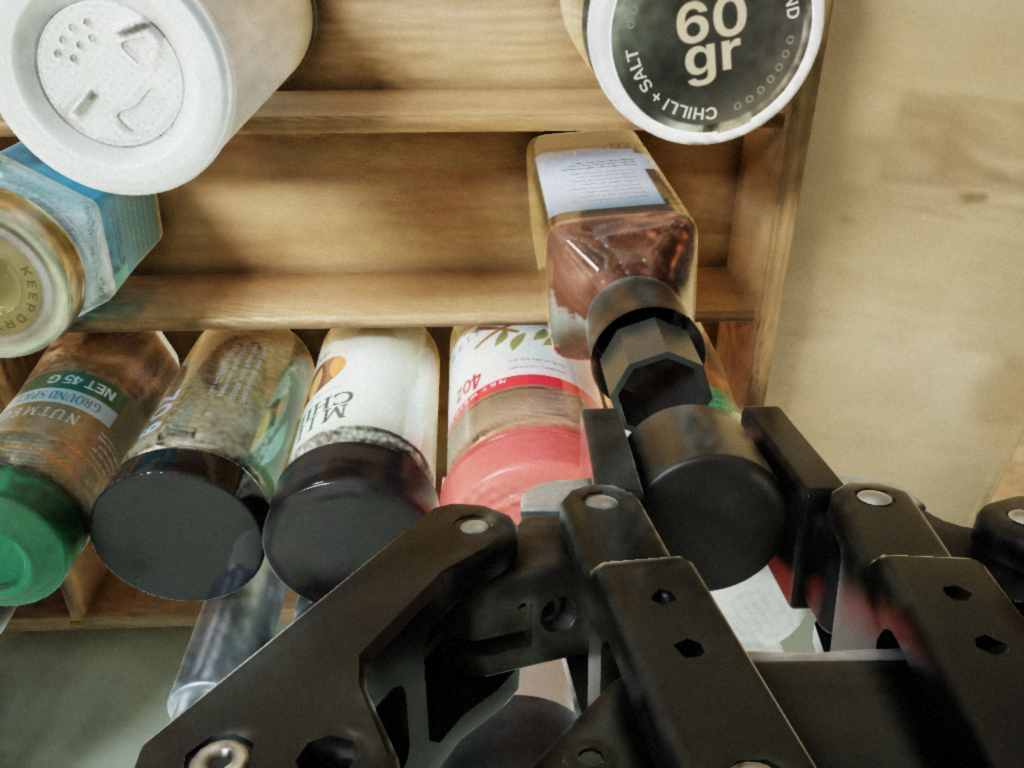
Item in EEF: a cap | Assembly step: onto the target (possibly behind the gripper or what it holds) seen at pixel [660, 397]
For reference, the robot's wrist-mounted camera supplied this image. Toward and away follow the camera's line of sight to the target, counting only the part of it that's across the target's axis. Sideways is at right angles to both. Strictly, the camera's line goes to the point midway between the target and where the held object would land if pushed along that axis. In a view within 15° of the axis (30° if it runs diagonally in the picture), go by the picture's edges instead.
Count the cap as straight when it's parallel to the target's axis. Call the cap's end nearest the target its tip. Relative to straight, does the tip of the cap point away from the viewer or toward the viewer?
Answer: away

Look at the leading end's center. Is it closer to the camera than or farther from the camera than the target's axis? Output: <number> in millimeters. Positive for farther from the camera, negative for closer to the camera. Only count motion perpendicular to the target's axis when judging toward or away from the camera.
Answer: +2

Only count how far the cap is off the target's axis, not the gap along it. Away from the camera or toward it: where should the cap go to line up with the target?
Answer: Toward it
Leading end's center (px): (685, 467)
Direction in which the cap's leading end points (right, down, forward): [-0.01, -0.40, 0.92]
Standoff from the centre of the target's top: 22 mm
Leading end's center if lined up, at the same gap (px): (684, 459)
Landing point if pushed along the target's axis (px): (662, 404)
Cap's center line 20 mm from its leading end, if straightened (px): (711, 538)
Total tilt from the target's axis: 6.8°
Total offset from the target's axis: 2 mm
